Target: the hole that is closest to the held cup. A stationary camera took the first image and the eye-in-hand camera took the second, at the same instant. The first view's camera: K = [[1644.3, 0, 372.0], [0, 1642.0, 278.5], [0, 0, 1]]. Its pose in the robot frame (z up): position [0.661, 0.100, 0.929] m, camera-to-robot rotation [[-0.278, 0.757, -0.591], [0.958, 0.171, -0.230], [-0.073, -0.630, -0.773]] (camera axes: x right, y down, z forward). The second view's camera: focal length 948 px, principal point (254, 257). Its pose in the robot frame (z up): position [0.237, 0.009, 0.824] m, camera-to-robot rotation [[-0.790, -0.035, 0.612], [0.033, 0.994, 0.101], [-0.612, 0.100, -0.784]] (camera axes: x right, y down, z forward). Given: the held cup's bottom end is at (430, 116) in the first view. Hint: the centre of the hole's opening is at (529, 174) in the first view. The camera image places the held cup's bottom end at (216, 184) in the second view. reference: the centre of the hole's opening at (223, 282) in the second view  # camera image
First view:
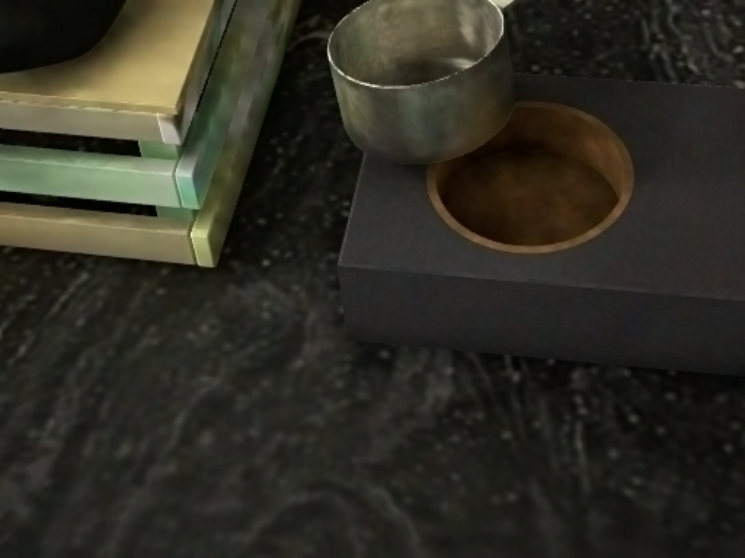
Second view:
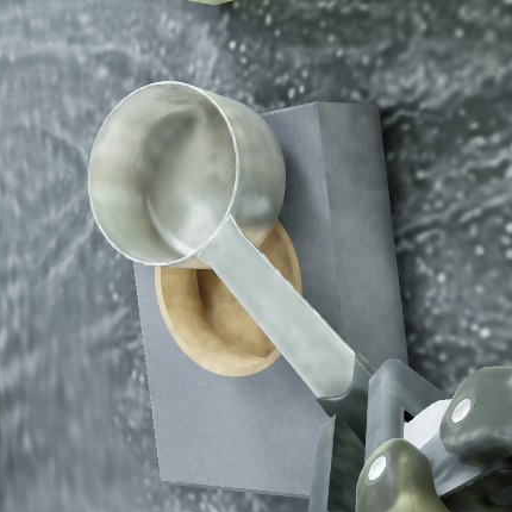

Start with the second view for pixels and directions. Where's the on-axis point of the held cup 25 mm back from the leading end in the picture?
(156, 172)
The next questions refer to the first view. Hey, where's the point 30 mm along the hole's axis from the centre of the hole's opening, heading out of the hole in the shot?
(529, 85)
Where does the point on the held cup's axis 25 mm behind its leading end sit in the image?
(414, 30)
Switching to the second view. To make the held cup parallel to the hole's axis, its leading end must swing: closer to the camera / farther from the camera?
closer
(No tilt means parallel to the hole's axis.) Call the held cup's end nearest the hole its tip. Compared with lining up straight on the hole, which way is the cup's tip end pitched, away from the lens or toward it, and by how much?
Away from the lens, 8°
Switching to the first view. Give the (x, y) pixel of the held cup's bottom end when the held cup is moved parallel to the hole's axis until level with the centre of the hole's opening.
(432, 140)
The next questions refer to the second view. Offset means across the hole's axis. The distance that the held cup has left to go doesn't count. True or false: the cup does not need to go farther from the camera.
False
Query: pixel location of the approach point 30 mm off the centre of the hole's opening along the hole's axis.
(143, 297)
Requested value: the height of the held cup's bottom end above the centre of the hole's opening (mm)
9 mm
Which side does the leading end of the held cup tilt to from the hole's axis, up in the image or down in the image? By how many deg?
down, 8°
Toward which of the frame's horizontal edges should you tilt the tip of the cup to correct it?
Toward the top edge
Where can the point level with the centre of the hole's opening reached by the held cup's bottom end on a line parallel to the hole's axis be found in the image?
(237, 183)
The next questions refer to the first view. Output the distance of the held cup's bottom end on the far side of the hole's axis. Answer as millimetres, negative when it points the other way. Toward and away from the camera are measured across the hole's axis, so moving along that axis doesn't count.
+12
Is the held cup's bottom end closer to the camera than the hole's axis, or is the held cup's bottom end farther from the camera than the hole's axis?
farther
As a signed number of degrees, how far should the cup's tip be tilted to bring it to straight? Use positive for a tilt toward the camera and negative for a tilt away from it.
-9°
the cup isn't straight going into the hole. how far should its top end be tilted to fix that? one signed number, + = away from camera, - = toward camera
-9°
